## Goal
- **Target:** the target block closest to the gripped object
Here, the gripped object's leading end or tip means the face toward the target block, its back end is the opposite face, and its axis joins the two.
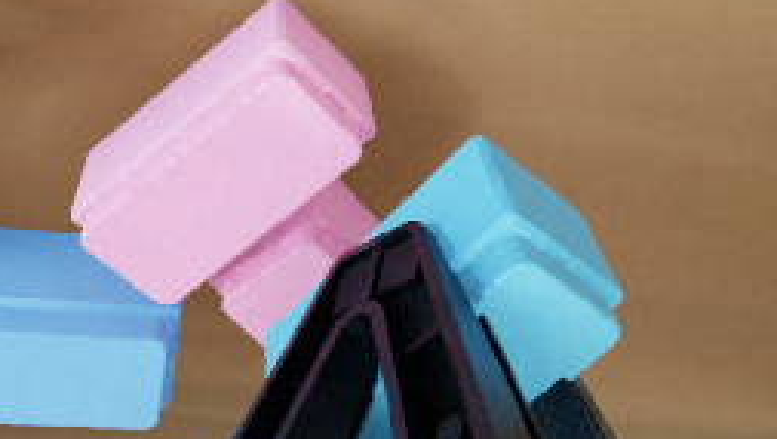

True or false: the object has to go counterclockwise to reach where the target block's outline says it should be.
False.
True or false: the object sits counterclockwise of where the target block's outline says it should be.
True.
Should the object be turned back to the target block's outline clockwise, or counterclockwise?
clockwise
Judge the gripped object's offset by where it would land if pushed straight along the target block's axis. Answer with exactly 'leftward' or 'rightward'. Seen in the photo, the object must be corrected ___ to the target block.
leftward
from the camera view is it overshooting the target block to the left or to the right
to the right
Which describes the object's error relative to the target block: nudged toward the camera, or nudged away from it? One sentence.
It's nudged away from the camera.
